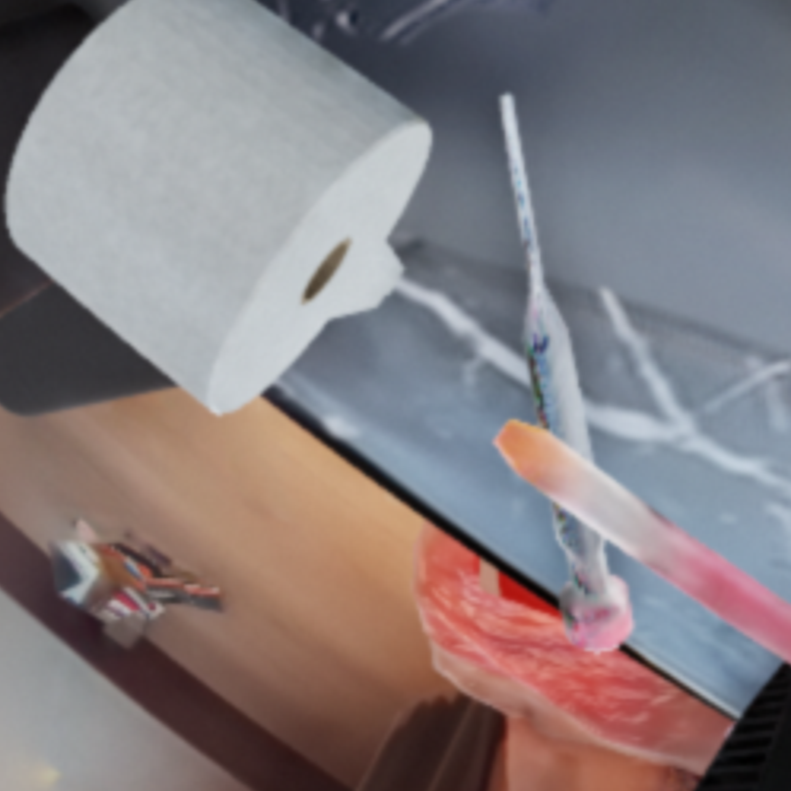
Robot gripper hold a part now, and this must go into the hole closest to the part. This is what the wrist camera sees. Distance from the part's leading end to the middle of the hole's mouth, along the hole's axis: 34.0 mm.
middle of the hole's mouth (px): [326, 271]
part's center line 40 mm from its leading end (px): [724, 589]
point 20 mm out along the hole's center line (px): [436, 353]
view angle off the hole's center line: 78°
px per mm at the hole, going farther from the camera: 1.4
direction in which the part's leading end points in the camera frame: [-0.80, -0.60, 0.01]
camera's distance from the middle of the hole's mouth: 14.3 cm
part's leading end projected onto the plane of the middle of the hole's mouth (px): [309, 289]
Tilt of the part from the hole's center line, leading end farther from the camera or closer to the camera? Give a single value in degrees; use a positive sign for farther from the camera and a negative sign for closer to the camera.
0
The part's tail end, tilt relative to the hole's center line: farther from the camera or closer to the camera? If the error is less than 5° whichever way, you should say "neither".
neither
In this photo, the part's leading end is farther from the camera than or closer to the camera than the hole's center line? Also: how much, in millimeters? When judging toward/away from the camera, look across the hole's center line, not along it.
closer, 1.7 mm
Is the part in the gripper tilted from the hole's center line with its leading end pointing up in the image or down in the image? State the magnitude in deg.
up, 1°
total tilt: 1°
